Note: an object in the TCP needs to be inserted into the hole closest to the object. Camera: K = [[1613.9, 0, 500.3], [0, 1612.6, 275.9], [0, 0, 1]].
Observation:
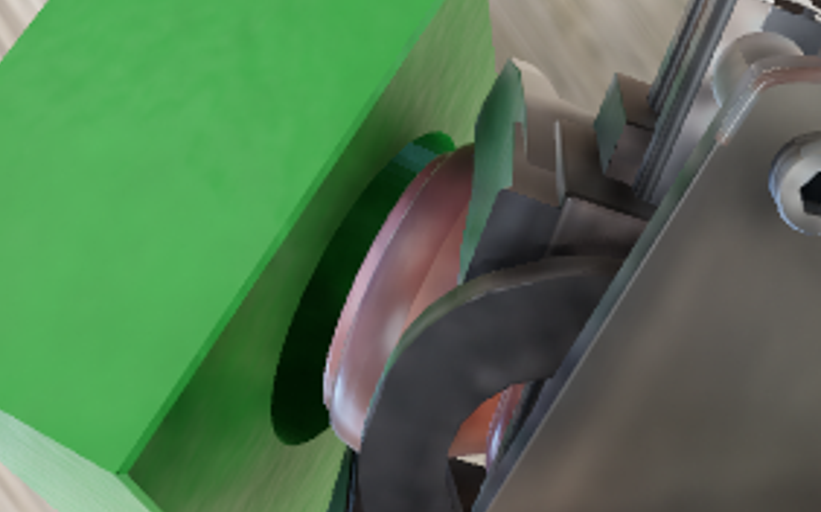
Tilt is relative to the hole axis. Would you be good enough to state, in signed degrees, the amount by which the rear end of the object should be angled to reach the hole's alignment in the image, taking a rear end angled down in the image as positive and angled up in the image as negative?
+2°

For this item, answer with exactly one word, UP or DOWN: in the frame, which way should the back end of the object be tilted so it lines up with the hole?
DOWN

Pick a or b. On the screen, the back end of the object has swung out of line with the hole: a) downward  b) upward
b

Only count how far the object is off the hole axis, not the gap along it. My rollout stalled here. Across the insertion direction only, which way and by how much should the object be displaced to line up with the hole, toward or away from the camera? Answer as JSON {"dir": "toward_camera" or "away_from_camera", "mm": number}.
{"dir": "away_from_camera", "mm": 5}

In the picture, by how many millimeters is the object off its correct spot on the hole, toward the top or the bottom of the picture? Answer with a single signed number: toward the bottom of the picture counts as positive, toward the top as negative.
-2 mm

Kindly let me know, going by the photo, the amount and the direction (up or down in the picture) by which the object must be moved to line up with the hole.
Down, 2 mm

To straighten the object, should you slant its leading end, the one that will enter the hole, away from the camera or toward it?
away

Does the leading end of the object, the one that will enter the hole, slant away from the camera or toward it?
toward

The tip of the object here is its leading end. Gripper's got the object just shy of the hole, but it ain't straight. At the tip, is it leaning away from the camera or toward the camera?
Toward
